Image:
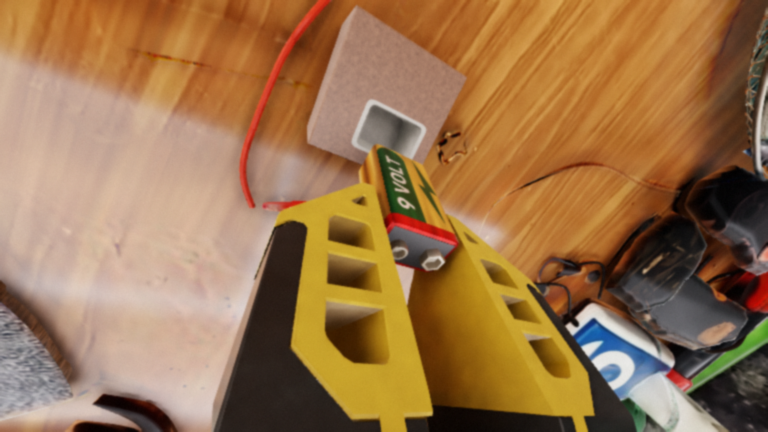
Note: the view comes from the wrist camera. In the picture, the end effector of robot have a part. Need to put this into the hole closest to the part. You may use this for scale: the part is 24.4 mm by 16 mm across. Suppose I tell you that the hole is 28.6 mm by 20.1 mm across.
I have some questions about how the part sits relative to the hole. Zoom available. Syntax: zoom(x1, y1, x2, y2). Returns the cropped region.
zoom(280, 40, 540, 300)
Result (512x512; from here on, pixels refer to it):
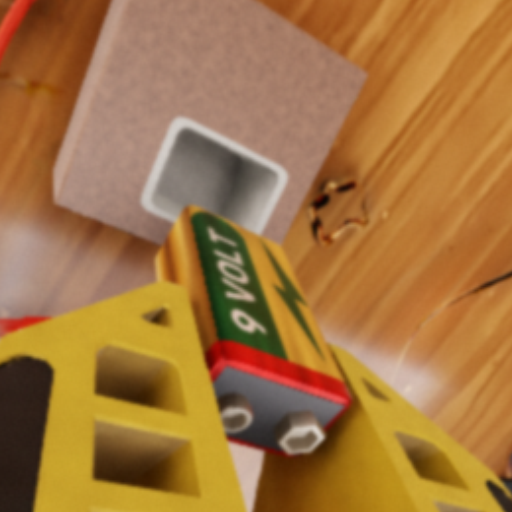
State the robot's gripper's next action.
Tilt the part's rear end 7 degrees right and 13 degrees toward the top of the picture, pivoting on its leading end. Shift the part 6.1 mm right and 8.7 mm toward the top of the picture. Then push it straight in.
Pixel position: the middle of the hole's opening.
(216, 189)
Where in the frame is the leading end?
(219, 254)
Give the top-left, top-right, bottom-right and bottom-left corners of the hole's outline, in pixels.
(181, 122), (282, 174), (246, 246), (147, 204)
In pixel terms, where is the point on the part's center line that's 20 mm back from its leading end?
(235, 311)
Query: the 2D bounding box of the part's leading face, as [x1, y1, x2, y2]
[150, 199, 286, 301]
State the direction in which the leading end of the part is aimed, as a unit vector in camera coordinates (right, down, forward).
[-0.13, -0.65, 0.75]
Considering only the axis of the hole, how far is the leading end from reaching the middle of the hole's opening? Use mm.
24.4 mm
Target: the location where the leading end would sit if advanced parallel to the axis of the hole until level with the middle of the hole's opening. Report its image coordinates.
(192, 225)
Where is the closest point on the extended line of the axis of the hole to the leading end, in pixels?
(248, 211)
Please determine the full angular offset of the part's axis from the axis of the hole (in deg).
15
